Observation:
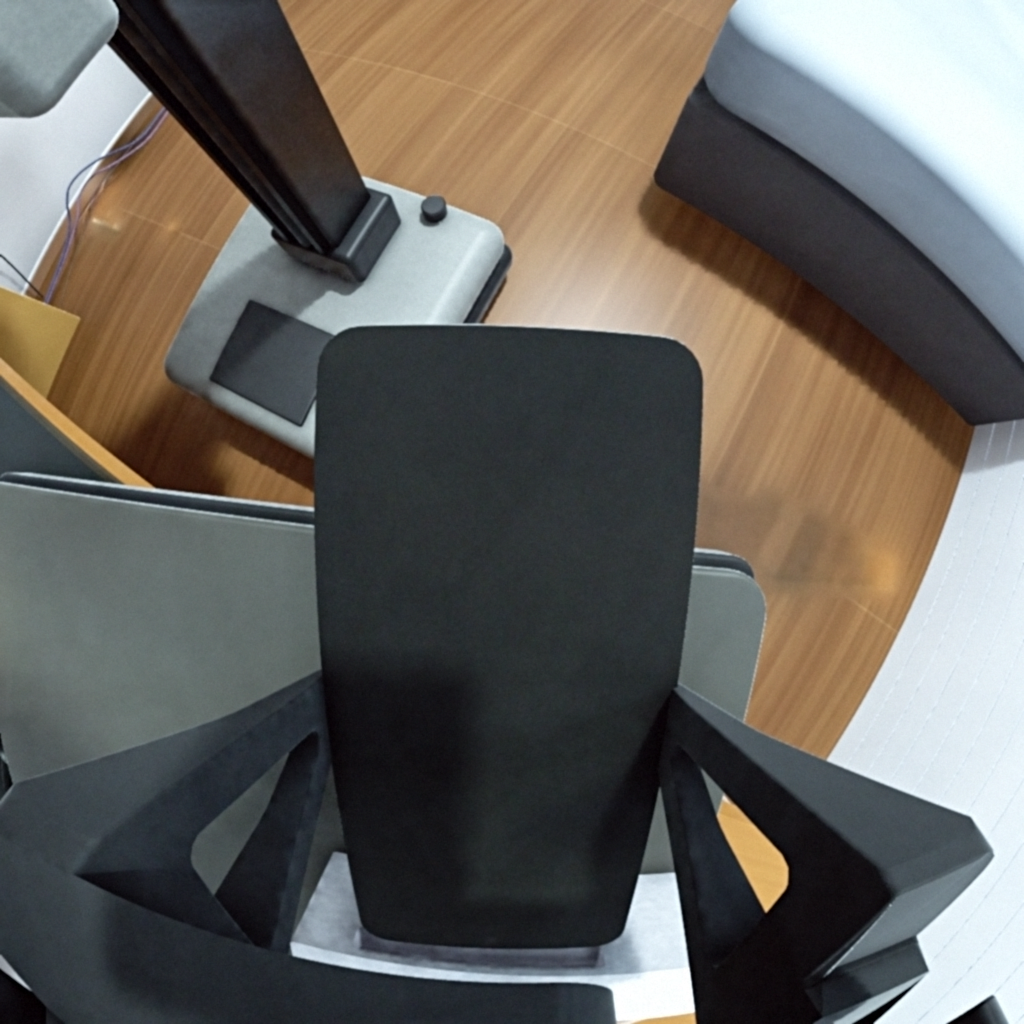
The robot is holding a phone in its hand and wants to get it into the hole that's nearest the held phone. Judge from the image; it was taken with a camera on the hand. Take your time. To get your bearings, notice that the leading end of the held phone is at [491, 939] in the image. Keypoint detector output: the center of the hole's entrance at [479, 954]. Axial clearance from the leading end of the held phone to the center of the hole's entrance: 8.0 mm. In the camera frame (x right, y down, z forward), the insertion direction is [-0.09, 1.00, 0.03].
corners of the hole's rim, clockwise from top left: [358, 926], [601, 945], [606, 967], [351, 947]
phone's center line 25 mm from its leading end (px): [493, 888]
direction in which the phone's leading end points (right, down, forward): [-0.04, 0.99, 0.12]
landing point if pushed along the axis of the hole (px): [489, 954]
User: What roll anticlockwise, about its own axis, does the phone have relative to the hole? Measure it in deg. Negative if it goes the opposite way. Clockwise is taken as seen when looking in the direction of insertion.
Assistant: 0
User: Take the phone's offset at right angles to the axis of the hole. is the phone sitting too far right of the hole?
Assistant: yes
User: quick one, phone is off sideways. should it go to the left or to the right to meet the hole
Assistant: to the left
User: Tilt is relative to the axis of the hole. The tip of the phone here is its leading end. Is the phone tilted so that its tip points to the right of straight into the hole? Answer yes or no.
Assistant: yes
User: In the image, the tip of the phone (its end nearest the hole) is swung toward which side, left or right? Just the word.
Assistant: right
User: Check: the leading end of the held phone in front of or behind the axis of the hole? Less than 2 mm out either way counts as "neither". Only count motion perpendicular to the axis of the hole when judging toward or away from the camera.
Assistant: neither
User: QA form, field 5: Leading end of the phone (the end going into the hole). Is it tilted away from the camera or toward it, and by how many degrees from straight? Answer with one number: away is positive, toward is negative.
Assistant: 5°
